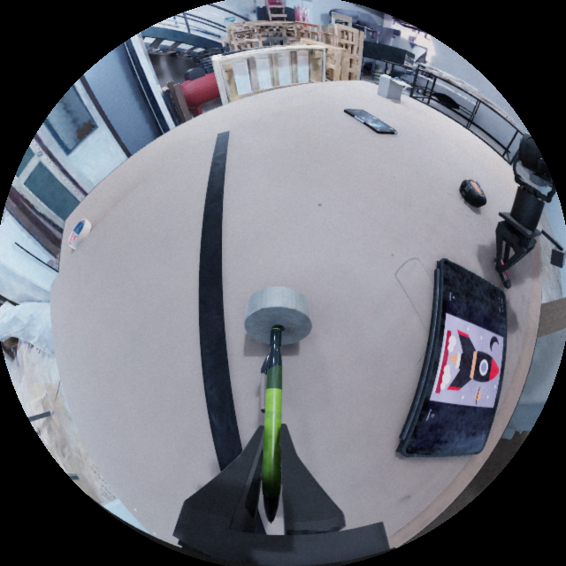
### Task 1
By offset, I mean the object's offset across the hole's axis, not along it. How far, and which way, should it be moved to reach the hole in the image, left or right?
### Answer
2 mm right

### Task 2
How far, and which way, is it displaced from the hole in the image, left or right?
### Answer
2 mm left

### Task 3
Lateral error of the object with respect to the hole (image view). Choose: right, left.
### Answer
Left
